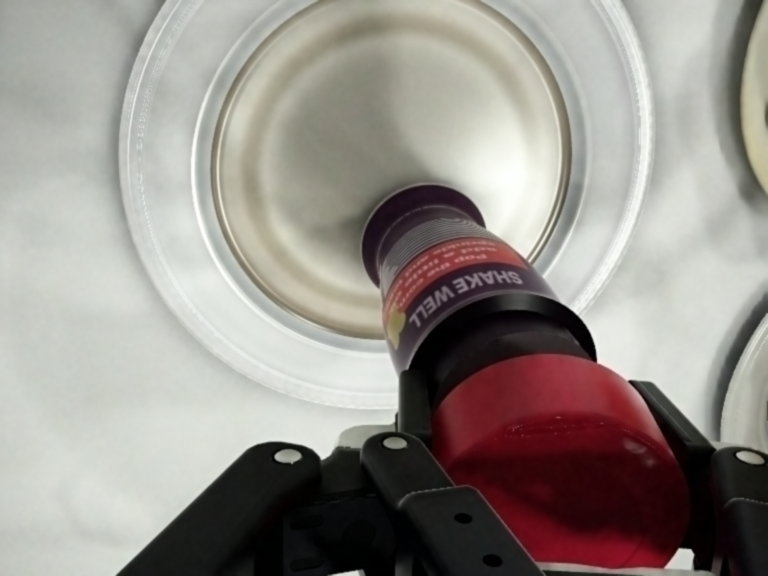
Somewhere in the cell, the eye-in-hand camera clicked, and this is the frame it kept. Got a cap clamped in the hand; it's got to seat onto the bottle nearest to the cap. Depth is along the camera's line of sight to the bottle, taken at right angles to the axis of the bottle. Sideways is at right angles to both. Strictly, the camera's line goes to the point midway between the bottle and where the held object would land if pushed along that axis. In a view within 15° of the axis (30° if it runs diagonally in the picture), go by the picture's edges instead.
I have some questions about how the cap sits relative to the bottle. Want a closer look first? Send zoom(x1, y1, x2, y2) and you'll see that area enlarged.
zoom(348, 156, 768, 576)
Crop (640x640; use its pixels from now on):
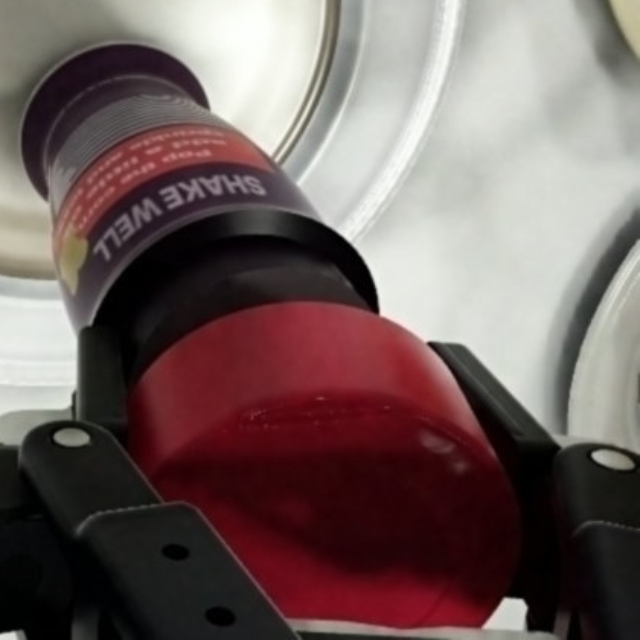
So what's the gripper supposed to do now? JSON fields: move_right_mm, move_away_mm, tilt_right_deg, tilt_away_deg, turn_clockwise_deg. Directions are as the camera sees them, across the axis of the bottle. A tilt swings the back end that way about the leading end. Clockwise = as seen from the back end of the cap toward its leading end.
{"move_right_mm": 0.7, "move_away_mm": 0.0, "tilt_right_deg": 9, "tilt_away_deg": 6, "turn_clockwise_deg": 0}
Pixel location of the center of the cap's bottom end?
[289, 450]
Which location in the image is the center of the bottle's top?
[257, 386]
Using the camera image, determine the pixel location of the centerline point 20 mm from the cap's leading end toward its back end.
[317, 553]
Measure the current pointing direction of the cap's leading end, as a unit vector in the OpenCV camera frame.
[0.03, -0.42, 0.91]
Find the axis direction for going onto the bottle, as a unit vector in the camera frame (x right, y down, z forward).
[-0.15, -0.43, 0.89]
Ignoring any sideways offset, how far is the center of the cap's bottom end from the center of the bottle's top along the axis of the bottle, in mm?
15 mm
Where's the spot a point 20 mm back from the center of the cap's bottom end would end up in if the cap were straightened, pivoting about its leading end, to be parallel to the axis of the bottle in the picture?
[346, 553]
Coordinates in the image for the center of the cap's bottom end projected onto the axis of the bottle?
[293, 448]
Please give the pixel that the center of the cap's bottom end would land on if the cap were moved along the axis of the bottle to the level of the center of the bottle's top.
[254, 387]
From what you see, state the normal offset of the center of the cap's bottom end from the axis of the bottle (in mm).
1 mm
